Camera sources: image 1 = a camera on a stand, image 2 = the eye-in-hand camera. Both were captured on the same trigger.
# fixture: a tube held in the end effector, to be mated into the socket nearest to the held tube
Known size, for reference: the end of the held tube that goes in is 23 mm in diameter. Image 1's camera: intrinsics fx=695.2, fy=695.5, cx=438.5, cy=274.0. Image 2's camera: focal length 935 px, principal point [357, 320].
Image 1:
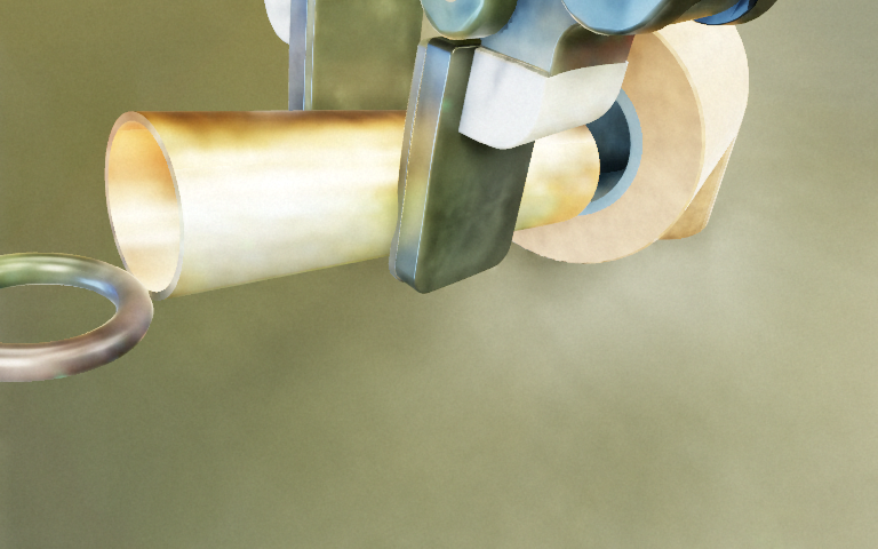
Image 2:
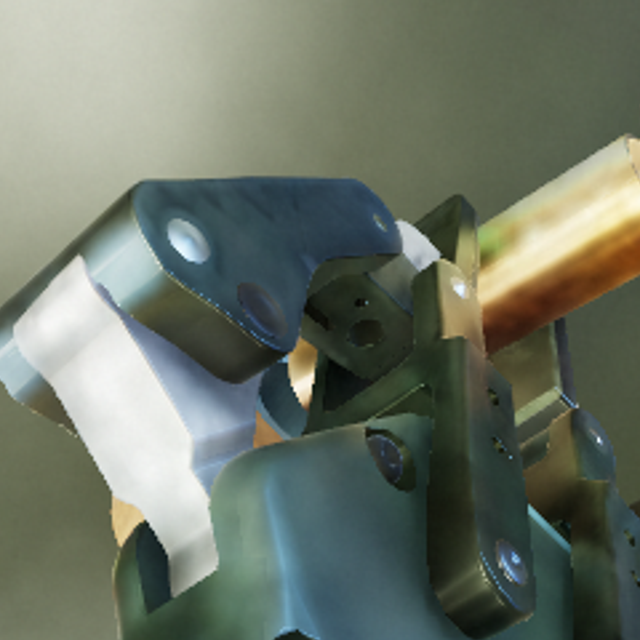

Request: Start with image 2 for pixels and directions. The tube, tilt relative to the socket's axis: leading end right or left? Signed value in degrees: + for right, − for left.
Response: -19
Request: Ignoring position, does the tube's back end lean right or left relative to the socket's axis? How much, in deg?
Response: right, 19°
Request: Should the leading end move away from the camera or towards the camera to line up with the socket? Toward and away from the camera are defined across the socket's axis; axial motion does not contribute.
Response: towards
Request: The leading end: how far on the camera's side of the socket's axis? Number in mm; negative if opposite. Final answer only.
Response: -4.1
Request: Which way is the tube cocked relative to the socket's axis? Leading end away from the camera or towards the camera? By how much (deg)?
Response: away, 6°
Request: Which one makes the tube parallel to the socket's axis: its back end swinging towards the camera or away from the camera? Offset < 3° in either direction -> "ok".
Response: away
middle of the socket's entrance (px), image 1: [562, 141]
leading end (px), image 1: [550, 166]
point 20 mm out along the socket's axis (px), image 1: [520, 172]
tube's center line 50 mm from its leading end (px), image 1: [355, 186]
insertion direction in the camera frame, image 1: [0.51, -0.43, 0.74]
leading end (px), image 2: [326, 385]
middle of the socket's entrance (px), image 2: [314, 408]
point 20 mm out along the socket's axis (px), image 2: [363, 344]
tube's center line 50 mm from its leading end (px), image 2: [509, 278]
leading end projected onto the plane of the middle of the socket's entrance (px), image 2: [316, 397]
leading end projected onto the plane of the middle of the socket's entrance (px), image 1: [558, 160]
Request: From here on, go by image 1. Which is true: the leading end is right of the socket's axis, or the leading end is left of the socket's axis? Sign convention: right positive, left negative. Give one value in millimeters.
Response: -0.4
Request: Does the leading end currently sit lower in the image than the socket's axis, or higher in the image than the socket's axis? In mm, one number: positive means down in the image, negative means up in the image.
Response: 4.2
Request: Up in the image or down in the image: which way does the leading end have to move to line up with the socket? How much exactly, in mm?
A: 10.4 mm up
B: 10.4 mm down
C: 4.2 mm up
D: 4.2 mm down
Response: C
